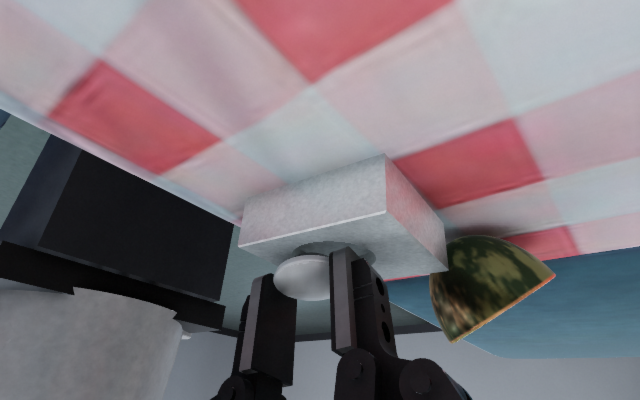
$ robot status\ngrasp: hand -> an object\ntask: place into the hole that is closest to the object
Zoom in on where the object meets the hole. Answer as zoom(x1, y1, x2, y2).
zoom(200, 130, 440, 370)
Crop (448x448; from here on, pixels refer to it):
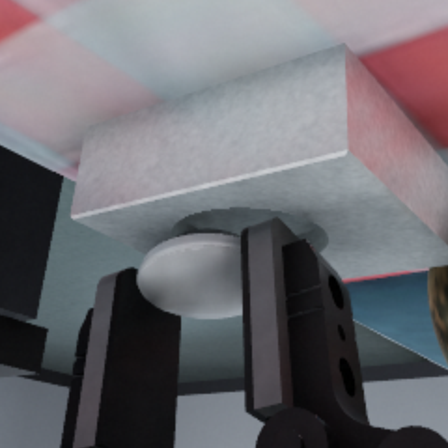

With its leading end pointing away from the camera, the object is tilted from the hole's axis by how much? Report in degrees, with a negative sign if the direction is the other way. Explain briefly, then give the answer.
Leading end at (208, 254)
10 mm back along its center line: (207, 295)
If it were straight, that would be at (205, 299)
The difference has a component of 3.2 px towards the camera
At about 1.36 px/mm, that's 3.2 / 1.36 = 2.4 mm
Its back end leans asin(2.4 / 10) = 14° that way, so its leading end points away from the camera
=> 14

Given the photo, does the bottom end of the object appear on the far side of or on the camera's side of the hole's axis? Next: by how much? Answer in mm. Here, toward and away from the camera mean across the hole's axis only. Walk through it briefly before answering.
Leading end at (208, 254), hole at (249, 239)
Gap along the axis ≈ 2.5 mm
Pushed straight in, it lands at (209, 243)
Its miss has a component of 6.3 px away from the camera
Scale that way ≈ 1.64 px/mm
Offset = 6.3 / 1.64 = 3.8 mm
=> far side, 3.8 mm

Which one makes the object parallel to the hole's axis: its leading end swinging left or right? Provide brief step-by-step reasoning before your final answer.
Leading end at (208, 254)
10 mm back along its center line: (207, 295)
If it were straight, that would be at (205, 299)
The difference has a component of 2.6 px right
At about 4.82 px/mm, that's 2.6 / 4.82 = 0.5 mm
Its back end leans asin(0.5 / 10) = 3° that way, so its leading end points left
=> right
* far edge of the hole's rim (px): (246, 264)
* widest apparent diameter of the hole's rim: 158 px
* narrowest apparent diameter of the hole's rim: 56 px
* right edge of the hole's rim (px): (328, 244)
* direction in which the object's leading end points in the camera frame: [0.00, -0.73, 0.68]
